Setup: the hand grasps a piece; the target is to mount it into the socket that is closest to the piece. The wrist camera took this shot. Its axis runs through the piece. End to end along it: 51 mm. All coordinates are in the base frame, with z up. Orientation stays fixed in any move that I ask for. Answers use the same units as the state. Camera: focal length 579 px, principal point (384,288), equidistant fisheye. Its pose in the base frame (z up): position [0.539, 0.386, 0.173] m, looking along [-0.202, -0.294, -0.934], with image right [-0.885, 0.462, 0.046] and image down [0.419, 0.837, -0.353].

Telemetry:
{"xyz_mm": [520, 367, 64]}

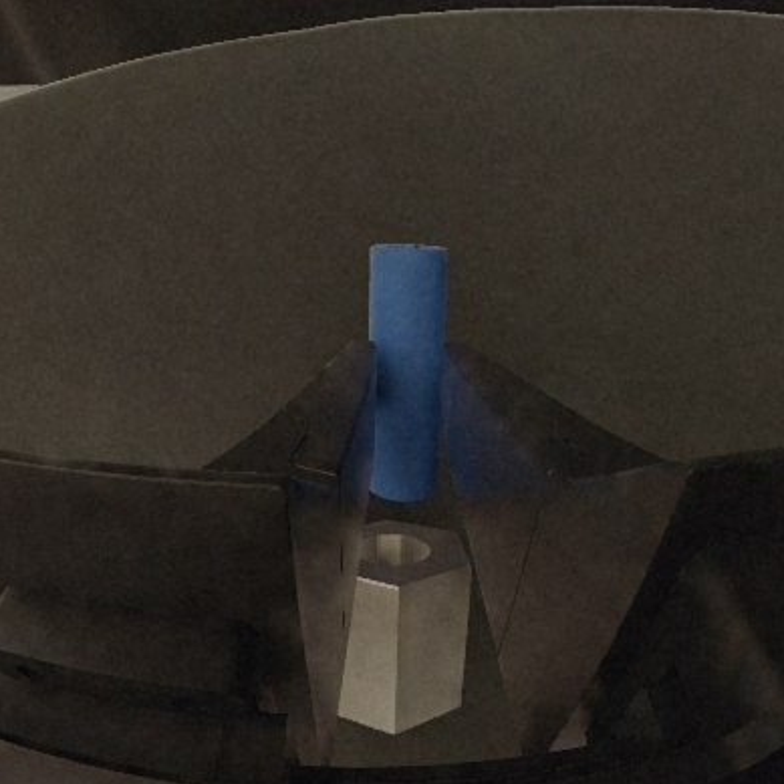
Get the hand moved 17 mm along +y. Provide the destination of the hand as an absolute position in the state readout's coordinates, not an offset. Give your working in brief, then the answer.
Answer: Now at [520, 367, 64]
Move by [0, 17, 0]
x: 520 + 0 = 520
y: 367 + 17 = 384
z: 64 + 0 = 64
Final answer: [520, 384, 64]
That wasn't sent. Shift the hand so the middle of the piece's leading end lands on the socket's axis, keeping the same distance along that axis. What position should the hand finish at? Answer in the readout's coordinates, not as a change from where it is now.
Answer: [521, 366, 62]
